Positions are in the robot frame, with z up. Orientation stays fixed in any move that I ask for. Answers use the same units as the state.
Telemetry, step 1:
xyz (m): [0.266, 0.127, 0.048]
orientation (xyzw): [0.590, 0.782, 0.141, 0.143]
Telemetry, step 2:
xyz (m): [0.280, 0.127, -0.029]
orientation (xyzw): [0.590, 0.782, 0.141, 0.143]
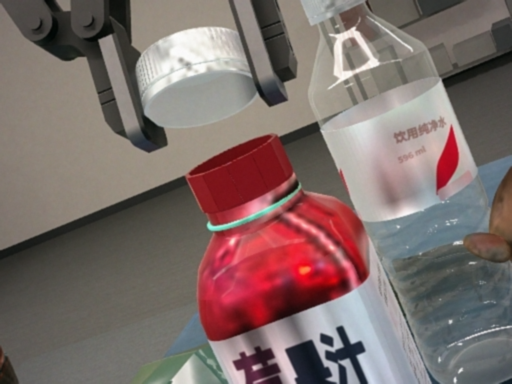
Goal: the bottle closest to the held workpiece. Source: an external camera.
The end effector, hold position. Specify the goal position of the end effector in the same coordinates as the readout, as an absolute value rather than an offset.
[0.280, 0.127, -0.029]
